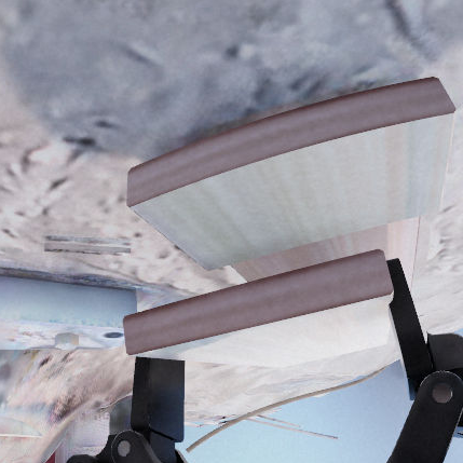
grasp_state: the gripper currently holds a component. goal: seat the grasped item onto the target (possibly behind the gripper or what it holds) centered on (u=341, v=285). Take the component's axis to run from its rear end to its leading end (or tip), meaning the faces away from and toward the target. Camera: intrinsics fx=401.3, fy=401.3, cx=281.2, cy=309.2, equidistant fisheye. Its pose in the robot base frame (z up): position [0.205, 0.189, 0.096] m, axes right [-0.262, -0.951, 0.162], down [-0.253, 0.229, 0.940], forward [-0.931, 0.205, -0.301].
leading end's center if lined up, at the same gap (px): [348, 318]
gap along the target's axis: 17.2 mm
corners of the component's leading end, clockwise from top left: [122, 316], [382, 247], [384, 326], [276, 351]
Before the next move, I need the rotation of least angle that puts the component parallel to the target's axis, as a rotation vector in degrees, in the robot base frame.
[0, 6, 0]
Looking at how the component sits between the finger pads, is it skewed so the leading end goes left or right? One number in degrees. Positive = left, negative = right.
0
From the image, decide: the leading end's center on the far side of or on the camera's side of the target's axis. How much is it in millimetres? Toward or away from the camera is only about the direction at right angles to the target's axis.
camera's side, 5.3 mm
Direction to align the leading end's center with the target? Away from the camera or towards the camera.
away
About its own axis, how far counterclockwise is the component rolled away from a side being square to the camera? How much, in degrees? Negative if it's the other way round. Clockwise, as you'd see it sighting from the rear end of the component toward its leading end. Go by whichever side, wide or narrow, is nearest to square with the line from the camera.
10
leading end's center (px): [304, 324]
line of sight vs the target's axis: 71°
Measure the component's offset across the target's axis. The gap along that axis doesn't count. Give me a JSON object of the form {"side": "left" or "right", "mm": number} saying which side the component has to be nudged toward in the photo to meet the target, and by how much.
{"side": "right", "mm": 21.2}
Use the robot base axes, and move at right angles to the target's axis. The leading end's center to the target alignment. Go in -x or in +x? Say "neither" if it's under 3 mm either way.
-x
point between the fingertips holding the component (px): [267, 284]
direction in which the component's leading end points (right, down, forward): [-0.19, -0.96, 0.20]
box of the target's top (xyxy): [191, 168, 427, 335]
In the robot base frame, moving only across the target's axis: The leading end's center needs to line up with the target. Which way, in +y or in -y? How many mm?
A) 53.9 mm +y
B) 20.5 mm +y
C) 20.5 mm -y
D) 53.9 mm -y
C
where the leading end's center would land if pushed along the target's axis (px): [298, 290]
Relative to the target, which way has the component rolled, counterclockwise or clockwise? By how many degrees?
0°
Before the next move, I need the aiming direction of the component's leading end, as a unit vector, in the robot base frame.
[0.10, 0.00, -0.99]
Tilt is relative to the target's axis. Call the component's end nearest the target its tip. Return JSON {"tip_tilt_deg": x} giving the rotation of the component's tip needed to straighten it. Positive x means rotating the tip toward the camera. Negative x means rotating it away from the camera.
{"tip_tilt_deg": -6}
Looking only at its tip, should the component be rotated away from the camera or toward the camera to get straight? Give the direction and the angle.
Away from the camera, 6°
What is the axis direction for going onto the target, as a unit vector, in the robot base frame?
[0.00, 0.00, -1.00]
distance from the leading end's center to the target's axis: 21.9 mm
